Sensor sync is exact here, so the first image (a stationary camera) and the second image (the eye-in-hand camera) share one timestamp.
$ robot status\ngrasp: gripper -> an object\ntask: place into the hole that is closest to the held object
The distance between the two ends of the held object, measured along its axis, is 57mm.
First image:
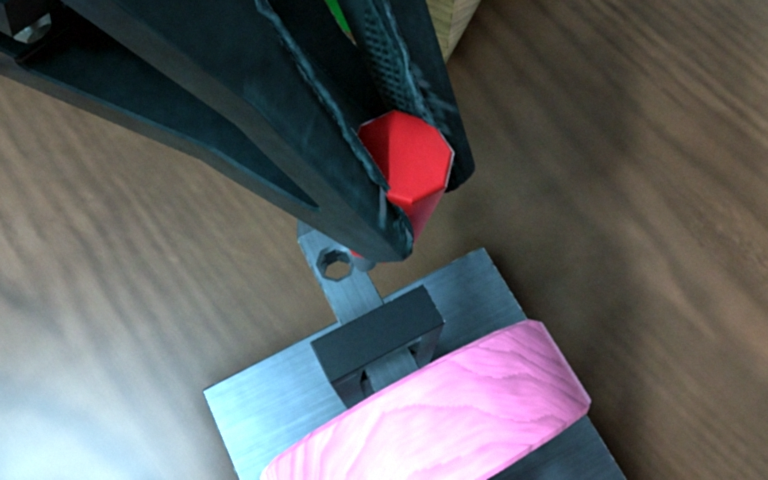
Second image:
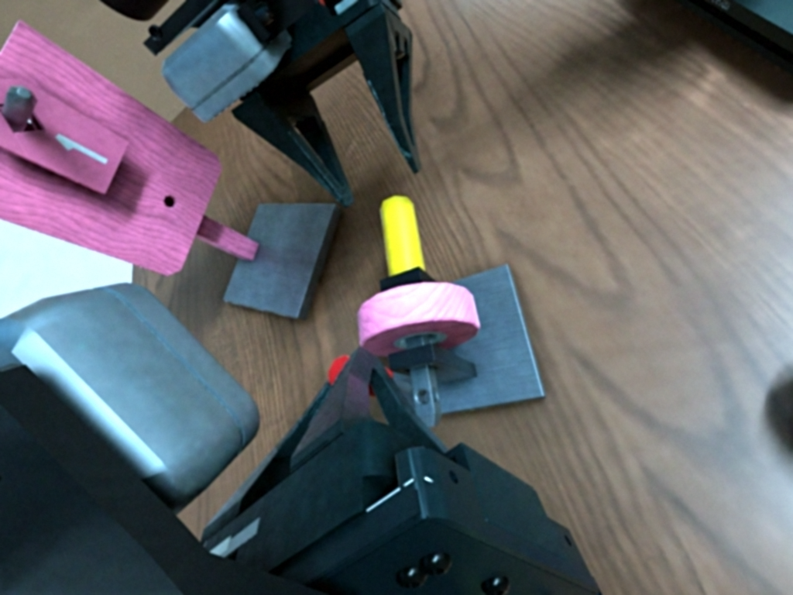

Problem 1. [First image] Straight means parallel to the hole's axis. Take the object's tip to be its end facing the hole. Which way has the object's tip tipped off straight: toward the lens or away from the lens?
Away from the lens, by 2°.

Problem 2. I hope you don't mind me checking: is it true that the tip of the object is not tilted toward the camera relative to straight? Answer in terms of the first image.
Yes

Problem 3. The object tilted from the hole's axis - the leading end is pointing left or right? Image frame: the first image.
Left

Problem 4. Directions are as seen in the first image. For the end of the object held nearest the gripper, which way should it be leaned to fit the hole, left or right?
left

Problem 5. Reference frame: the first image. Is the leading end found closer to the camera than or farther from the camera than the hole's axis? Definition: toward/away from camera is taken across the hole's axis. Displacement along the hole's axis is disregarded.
Closer

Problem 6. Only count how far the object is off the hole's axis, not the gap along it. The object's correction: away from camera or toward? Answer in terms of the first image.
Away from the camera.

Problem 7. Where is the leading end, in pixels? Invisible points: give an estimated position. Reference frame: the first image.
[362, 267]

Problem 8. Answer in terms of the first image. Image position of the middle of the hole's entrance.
[336, 262]

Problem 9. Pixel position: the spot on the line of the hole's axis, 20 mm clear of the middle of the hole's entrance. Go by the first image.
[328, 233]

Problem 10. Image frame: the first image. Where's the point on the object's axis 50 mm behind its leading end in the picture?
[396, 173]

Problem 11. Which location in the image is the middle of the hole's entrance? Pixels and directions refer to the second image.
[422, 396]

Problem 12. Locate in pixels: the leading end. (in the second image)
[411, 389]

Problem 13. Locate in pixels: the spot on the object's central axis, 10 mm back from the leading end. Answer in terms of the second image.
[401, 386]

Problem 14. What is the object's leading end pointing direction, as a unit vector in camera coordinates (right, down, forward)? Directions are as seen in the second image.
[0.59, 0.32, 0.74]

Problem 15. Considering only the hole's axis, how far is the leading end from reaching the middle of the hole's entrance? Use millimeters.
2.3 mm

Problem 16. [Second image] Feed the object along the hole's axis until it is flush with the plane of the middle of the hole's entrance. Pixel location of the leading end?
[413, 389]

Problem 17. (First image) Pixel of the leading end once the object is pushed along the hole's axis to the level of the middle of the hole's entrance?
[362, 270]

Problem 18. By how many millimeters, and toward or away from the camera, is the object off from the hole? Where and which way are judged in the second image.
5.9 mm away from the camera.

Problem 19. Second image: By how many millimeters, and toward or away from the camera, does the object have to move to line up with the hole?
5.9 mm toward the camera.

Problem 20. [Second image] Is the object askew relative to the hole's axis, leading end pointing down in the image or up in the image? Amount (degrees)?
Down, 1°
